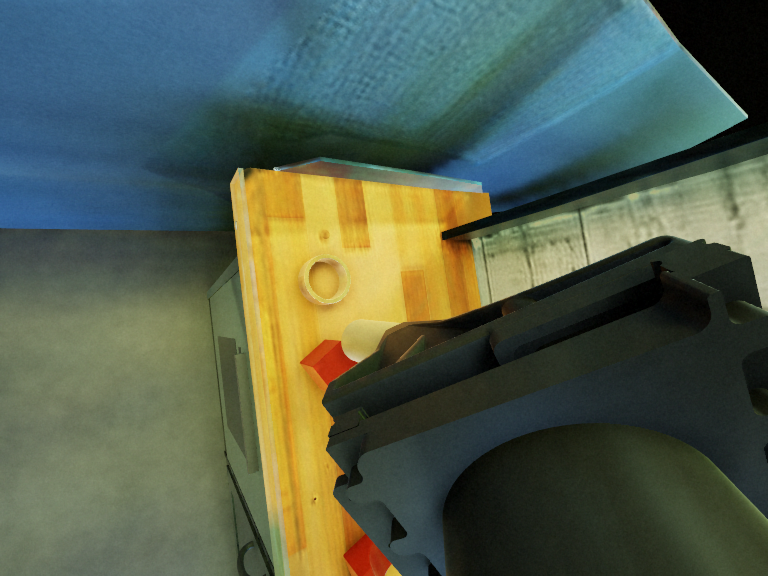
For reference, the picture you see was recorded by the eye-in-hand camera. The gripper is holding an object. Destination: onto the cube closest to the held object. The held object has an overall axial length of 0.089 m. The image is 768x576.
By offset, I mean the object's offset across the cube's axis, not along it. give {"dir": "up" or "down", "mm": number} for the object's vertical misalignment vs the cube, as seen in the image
{"dir": "up", "mm": 21}
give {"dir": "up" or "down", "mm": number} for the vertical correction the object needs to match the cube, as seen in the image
{"dir": "down", "mm": 21}
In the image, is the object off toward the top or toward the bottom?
Top
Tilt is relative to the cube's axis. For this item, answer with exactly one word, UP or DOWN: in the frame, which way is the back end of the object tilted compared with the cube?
DOWN
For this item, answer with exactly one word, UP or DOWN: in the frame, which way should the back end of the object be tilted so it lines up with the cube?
UP
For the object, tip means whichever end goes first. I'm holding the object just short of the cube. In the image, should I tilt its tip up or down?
Down
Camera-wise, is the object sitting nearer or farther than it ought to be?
farther
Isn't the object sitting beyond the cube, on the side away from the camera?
Yes
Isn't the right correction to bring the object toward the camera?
Yes
